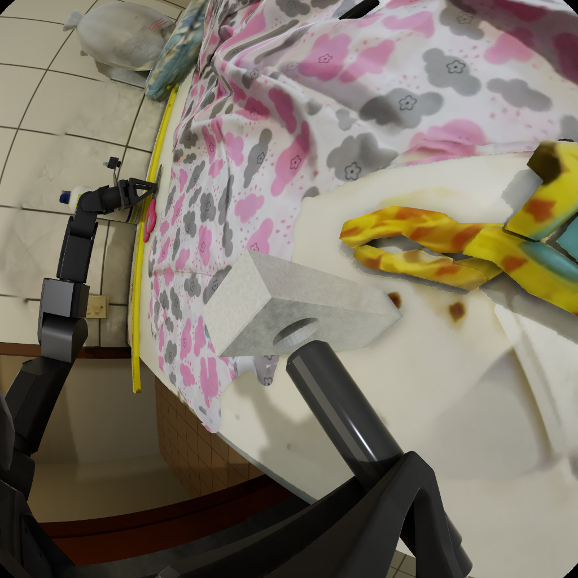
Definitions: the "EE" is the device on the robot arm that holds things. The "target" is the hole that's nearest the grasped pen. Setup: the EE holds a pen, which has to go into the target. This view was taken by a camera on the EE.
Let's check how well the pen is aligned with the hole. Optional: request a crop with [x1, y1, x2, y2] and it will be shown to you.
[170, 240, 450, 520]
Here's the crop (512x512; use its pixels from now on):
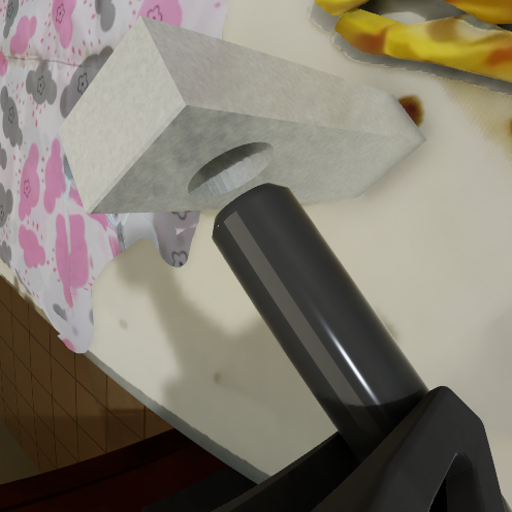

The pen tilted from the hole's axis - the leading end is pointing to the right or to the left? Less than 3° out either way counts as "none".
Left

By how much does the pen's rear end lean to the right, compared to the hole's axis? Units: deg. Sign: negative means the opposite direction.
5

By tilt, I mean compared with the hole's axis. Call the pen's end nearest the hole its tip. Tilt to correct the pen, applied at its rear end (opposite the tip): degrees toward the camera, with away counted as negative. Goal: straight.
6°

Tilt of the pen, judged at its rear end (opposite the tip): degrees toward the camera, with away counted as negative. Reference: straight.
-6°
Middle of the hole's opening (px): (231, 171)
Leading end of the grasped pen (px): (243, 202)
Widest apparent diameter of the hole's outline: 96 px
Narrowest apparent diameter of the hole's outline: 37 px
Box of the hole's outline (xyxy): [187, 141, 274, 197]
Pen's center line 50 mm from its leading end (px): (378, 401)
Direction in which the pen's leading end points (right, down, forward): [-0.52, -0.74, 0.43]
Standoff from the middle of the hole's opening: 7.6 mm
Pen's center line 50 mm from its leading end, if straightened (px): (361, 417)
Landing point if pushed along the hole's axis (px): (227, 173)
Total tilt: 8°
